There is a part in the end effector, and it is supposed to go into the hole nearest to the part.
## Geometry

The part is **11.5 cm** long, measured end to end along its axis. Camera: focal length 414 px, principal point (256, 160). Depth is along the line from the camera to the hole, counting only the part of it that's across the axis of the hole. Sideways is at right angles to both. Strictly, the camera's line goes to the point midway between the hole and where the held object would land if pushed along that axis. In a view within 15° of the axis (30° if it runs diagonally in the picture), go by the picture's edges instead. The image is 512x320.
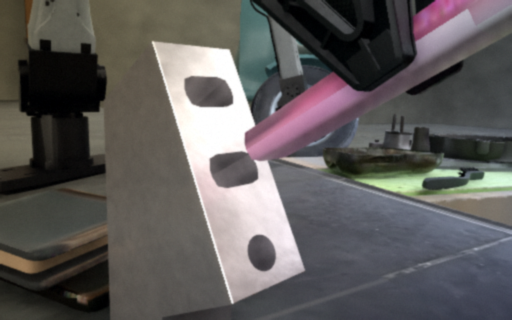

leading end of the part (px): (268, 143)
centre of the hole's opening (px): (234, 169)
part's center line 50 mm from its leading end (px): (391, 71)
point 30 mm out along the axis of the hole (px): (291, 136)
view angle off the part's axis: 44°
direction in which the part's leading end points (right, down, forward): [-0.58, 0.33, 0.75]
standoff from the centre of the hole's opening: 17.7 mm
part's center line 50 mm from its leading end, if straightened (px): (397, 68)
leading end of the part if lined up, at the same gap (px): (266, 151)
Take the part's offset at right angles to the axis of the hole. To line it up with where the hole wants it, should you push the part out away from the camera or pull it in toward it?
Pull in
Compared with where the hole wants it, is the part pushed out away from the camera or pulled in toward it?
Pushed out
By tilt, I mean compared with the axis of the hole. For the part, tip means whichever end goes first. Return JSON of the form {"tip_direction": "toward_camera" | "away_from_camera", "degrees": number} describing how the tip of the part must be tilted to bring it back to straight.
{"tip_direction": "toward_camera", "degrees": 4}
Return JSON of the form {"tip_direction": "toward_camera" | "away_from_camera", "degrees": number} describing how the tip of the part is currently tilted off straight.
{"tip_direction": "away_from_camera", "degrees": 4}
